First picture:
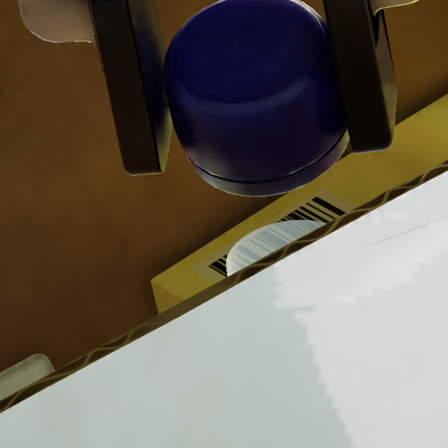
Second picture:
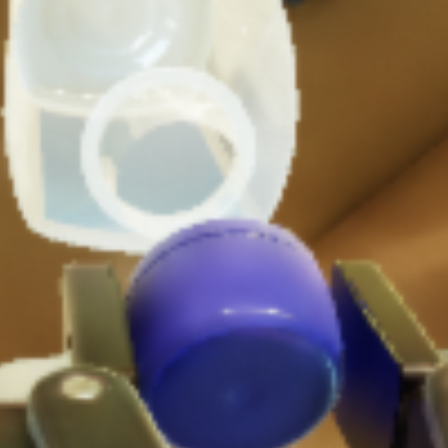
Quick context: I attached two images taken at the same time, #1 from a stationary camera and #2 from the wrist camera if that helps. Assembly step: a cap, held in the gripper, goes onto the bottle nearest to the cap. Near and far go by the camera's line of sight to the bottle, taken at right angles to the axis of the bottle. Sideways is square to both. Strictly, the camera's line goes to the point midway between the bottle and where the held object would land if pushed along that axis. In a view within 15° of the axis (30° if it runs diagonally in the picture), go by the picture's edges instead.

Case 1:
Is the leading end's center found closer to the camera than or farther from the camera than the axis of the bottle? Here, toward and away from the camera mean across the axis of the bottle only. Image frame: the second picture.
farther

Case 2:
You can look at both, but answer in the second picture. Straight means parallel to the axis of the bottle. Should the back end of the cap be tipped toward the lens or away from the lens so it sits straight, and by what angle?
Toward the lens, 14°

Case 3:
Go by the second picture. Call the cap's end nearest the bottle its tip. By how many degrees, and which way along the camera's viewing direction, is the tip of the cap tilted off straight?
14° toward the camera

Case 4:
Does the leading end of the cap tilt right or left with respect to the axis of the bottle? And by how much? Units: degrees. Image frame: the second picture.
6° right

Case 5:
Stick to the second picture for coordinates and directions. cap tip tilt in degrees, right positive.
6
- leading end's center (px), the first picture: (269, 133)
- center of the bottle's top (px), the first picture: (286, 255)
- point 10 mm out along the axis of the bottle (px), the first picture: (277, 211)
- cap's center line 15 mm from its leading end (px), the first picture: (253, 76)
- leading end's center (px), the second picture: (222, 295)
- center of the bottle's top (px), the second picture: (180, 184)
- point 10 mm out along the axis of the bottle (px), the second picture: (188, 203)
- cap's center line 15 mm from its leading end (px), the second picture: (235, 361)
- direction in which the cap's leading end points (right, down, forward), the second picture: [-0.01, -0.58, 0.82]
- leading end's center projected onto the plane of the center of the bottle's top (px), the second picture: (194, 223)
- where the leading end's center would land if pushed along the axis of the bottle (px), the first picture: (298, 277)

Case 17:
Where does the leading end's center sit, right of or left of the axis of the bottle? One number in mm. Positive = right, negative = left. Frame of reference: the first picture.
1.4

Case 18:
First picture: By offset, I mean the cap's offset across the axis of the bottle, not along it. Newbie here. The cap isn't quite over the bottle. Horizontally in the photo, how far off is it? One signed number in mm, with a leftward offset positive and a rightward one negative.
-1.4 mm
